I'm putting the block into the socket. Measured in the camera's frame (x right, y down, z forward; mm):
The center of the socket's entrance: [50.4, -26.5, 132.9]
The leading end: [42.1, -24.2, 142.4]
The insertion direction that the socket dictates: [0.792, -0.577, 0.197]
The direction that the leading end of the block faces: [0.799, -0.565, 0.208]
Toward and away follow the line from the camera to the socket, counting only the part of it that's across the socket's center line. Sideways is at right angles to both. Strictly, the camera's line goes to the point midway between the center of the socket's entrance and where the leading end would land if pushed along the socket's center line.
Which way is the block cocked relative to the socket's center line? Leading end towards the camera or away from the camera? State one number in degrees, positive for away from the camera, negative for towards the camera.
1

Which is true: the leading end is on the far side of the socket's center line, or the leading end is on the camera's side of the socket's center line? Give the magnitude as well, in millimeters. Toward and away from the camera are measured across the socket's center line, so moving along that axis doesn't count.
10.7 mm to the far side

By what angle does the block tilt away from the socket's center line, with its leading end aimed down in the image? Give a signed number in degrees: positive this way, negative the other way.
1
